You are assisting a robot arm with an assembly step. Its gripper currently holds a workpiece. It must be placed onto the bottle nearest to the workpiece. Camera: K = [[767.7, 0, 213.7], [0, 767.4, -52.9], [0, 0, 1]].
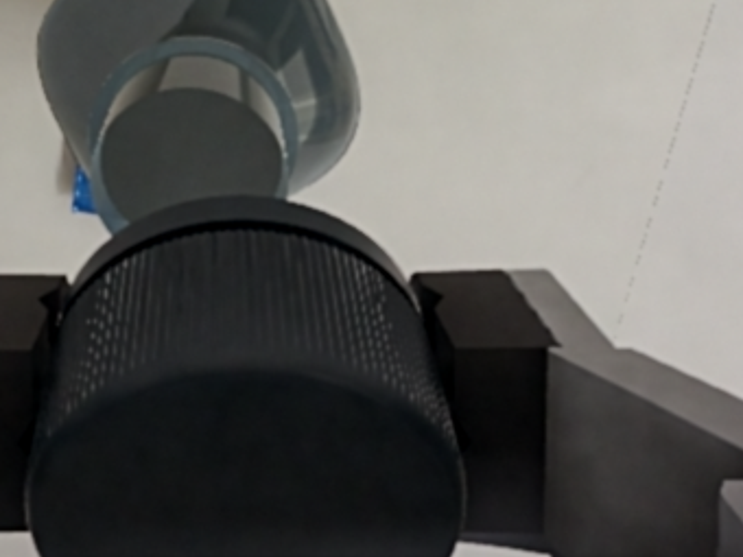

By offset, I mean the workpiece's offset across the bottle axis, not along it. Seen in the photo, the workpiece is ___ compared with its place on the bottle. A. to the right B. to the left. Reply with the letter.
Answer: A
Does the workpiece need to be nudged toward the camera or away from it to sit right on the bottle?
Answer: Away from it
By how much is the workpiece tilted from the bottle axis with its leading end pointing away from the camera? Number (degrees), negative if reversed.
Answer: -10
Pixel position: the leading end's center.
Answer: (239, 343)
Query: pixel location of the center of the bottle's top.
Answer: (189, 182)
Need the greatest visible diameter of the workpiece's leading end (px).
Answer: 361 px
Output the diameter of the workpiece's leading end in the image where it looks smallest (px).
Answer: 273 px
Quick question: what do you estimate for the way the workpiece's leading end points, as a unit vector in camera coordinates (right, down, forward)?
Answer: [0.00, -0.35, 0.94]
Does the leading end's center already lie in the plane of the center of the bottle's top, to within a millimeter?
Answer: no
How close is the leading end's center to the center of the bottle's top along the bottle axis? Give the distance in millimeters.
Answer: 42.7 mm
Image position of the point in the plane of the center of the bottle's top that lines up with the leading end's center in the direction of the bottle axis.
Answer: (235, 164)
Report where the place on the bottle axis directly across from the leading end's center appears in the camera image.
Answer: (170, 369)
